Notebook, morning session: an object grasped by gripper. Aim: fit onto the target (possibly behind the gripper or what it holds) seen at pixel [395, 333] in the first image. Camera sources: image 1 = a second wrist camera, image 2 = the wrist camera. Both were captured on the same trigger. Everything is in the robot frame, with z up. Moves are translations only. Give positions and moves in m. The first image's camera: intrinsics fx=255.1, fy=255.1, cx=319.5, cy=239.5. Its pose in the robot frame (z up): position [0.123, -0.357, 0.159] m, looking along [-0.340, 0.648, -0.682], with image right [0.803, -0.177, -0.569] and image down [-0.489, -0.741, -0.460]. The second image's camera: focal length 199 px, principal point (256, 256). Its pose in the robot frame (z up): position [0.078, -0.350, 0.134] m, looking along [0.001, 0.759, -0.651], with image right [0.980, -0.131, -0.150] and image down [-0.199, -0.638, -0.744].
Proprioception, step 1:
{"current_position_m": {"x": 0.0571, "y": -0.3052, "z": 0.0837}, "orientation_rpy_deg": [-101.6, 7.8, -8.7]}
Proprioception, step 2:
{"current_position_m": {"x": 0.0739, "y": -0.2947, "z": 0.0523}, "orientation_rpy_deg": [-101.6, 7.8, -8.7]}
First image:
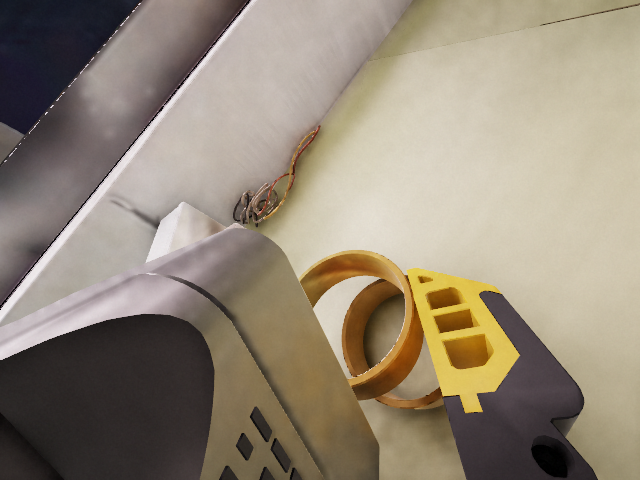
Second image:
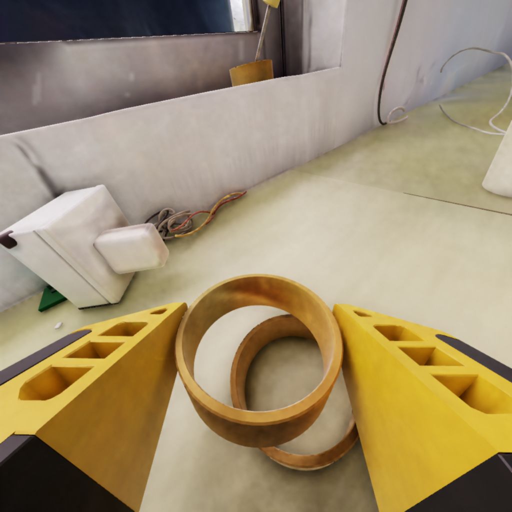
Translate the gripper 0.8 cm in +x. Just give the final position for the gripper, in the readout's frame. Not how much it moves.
{"x": 0.0819, "y": -0.2947, "z": 0.0523}
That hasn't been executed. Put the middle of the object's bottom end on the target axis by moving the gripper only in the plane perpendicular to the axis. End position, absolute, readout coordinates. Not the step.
{"x": 0.0896, "y": -0.3022, "z": 0.0523}
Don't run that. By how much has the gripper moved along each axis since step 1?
{"x": 0.0168, "y": 0.0105, "z": -0.0314}
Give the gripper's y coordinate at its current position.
-0.2947
